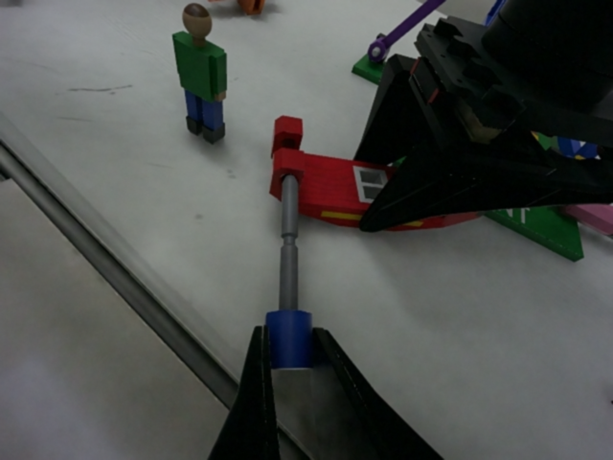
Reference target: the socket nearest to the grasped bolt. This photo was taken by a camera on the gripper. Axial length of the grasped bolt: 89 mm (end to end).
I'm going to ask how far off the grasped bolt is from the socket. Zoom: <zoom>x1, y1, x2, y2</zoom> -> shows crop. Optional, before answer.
<zoom>240, 110, 370, 240</zoom>
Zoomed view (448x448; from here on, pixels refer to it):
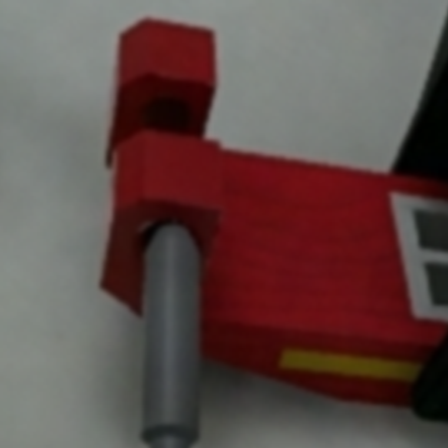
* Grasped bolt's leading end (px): (172, 233)
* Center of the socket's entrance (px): (166, 120)
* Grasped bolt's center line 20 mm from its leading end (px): (171, 347)
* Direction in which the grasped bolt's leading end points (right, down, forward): [-0.02, -0.88, 0.47]
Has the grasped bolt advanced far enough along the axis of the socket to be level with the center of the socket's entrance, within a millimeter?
No
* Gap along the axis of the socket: 29.7 mm
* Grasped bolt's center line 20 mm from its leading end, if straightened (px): (174, 339)
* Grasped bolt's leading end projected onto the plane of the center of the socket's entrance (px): (171, 103)
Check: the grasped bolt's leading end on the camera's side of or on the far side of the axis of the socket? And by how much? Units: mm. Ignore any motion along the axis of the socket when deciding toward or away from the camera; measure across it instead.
Camera's side, 3.5 mm
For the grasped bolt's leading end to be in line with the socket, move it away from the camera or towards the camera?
Away
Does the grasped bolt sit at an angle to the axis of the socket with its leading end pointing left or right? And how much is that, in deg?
Right, 1°
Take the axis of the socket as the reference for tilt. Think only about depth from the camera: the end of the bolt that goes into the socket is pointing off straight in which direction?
Toward the camera
